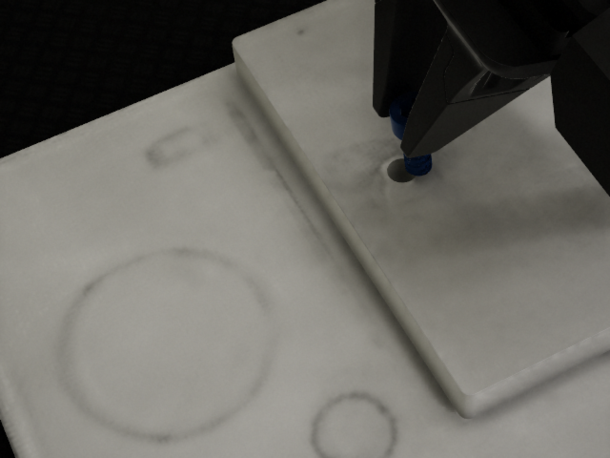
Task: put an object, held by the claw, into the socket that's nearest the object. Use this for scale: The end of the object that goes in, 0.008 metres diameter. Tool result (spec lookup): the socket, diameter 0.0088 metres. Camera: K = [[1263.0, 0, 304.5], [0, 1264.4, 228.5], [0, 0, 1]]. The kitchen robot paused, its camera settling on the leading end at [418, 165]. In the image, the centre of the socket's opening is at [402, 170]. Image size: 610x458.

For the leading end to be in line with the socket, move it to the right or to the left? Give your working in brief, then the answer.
Leading end at [418, 165], socket at [402, 170]
Gap along the axis ≈ 1.4 mm
Pushed straight in, it lands at [418, 168]
Its miss has a component of 16.4 px to the right
Scale that way ≈ 3.38 px/mm
Offset = 16.4 / 3.38 = 4.9 mm
Final answer: Left

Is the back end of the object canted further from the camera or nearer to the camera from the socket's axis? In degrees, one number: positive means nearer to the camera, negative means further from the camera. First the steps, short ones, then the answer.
If it were straight, the object would be seen about 39° from end-on
It's seen about 35° from end-on
Its back end leans 39 - 35 = 4° nearer to the camera, so its leading end points further from the camera
Final answer: 4

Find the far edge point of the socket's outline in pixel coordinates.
[402, 158]

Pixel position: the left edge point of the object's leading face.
[404, 166]

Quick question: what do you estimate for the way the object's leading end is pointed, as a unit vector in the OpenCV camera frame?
[0.14, 0.53, 0.84]

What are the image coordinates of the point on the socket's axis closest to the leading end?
[402, 167]
